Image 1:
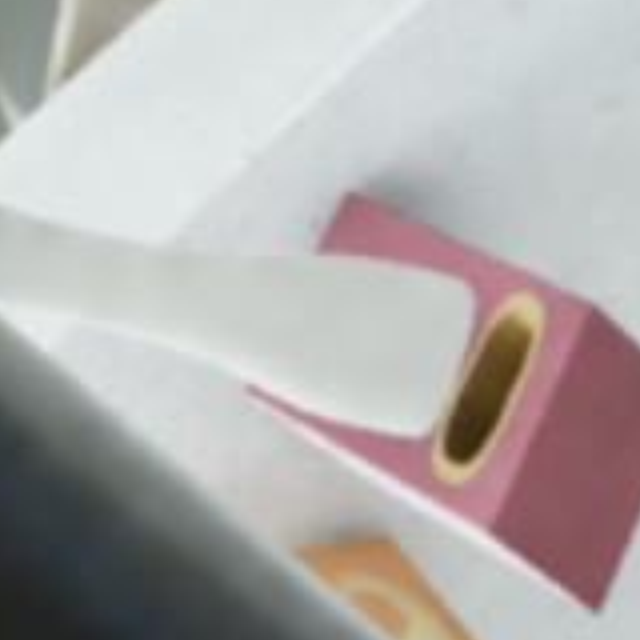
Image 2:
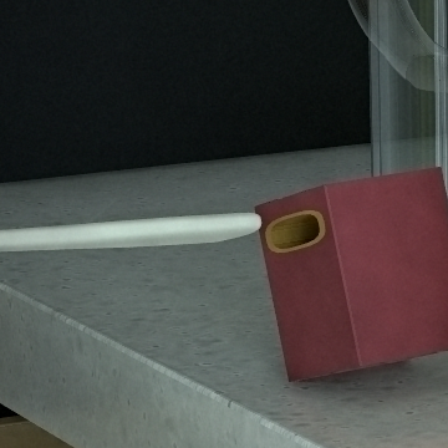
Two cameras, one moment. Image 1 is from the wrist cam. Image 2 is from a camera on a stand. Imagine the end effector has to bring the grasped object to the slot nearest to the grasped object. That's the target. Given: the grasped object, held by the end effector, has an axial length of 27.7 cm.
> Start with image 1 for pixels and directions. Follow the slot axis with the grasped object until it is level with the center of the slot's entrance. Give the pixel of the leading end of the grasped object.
x=503, y=405
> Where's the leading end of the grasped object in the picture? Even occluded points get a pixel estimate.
x=447, y=359
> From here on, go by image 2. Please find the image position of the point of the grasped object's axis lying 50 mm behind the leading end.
x=98, y=235
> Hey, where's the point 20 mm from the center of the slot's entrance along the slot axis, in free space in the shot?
x=231, y=241
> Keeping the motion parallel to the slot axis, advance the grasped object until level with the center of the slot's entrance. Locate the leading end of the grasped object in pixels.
x=295, y=218
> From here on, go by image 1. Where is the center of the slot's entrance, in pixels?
x=488, y=386
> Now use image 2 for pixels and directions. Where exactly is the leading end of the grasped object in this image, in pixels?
x=237, y=227
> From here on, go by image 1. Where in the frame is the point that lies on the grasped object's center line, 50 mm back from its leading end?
x=247, y=315
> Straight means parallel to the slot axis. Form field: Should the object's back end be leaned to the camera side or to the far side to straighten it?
The back end should be leaned 6° to the far side.
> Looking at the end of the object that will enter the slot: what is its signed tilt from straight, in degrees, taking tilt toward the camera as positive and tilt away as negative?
-6°
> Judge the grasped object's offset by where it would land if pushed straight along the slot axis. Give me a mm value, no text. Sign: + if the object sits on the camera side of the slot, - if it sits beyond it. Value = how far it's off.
4
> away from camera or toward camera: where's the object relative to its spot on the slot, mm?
toward camera, 4 mm
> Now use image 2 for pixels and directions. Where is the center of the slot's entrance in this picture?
x=294, y=231
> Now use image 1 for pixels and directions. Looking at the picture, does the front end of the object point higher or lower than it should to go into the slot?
higher
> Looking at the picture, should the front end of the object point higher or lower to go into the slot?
lower
